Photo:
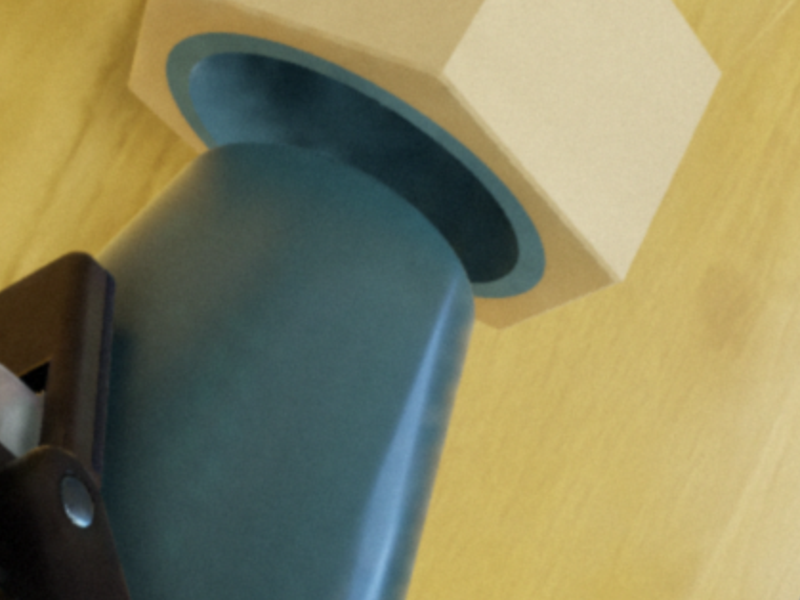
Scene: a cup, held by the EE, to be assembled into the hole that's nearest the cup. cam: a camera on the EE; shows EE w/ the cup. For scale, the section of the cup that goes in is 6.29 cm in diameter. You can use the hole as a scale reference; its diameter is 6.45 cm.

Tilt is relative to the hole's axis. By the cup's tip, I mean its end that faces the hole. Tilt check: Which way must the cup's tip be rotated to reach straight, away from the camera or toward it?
The tip must be rotated 15° toward the camera.

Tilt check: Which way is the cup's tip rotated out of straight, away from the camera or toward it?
The tip is rotated 15° away from the camera.

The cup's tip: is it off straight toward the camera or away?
Away, by 15°.

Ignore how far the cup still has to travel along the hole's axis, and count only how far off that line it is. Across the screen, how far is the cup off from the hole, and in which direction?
3.6 mm to the right

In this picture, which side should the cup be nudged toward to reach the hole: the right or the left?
It should be nudged toward the left.

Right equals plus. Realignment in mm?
-3.6 mm
